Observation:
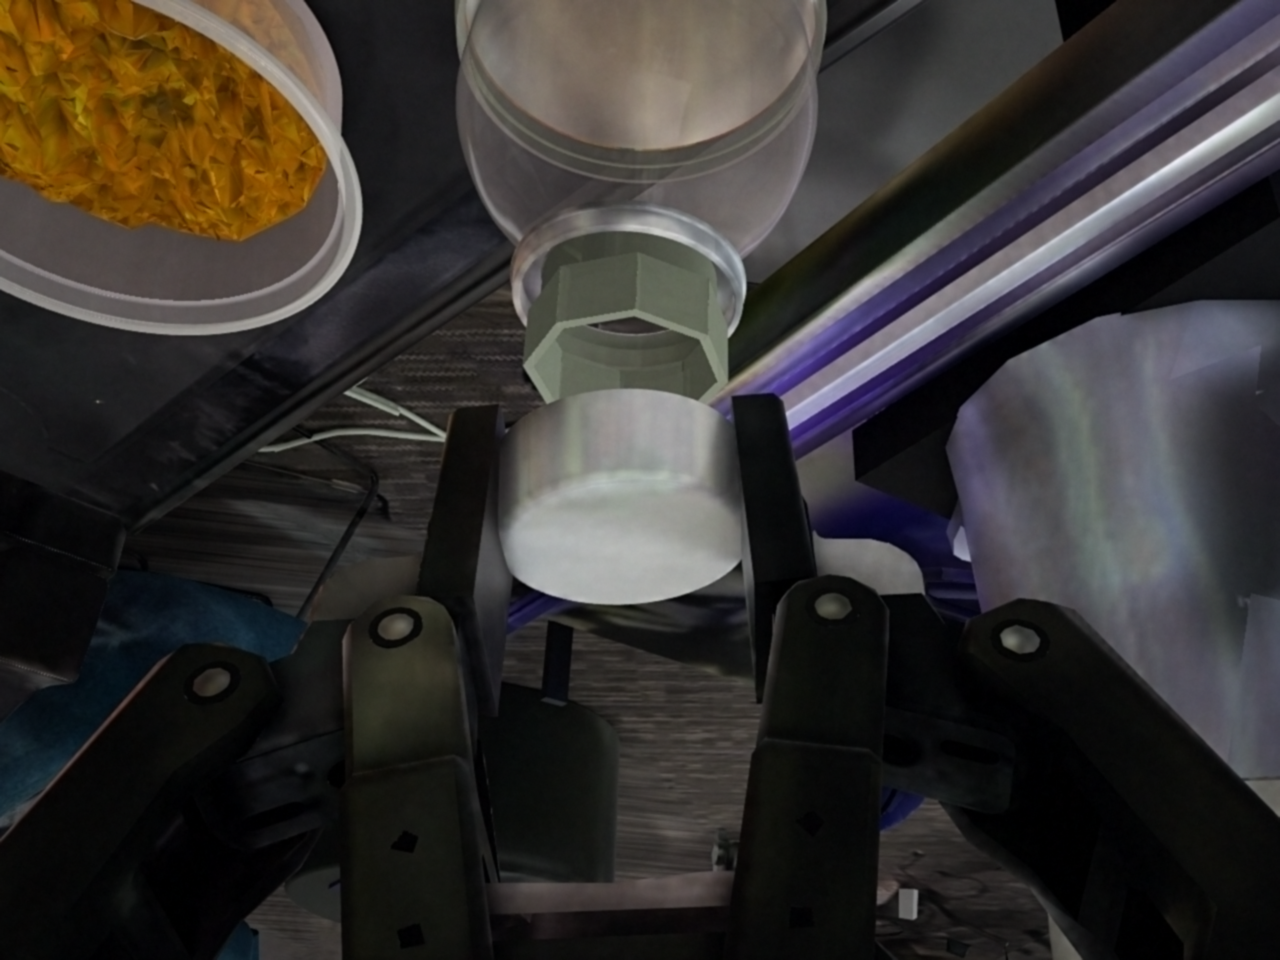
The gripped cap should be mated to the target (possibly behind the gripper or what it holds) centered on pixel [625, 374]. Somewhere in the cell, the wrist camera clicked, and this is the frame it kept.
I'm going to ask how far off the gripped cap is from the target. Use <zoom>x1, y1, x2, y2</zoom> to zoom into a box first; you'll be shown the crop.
<zoom>460, 230, 810, 580</zoom>
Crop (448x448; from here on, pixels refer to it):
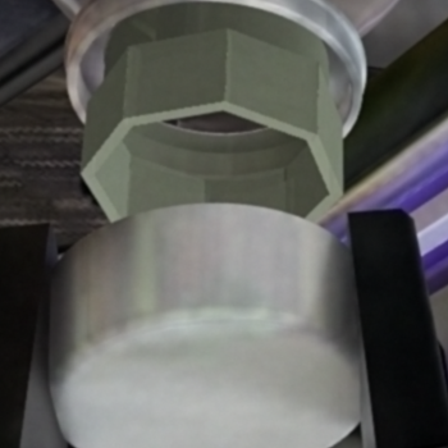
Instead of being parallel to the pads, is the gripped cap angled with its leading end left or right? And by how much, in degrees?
1.5° left
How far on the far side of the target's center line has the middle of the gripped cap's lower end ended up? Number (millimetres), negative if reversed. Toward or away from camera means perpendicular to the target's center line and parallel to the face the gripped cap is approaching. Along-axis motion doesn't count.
1.6
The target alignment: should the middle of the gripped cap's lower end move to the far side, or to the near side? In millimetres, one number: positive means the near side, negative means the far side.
1.6
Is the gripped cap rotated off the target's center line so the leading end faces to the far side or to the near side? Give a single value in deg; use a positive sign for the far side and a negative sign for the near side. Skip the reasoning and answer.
0.9
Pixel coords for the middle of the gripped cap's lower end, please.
(205, 297)
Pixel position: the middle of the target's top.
(212, 184)
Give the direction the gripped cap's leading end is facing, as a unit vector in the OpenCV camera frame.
[-0.05, -0.85, 0.53]
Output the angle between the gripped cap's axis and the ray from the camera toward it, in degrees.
57.0
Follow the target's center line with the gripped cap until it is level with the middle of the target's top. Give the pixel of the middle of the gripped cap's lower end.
(210, 192)
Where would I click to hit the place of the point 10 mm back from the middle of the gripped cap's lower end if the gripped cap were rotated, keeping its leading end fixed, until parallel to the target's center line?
(201, 378)
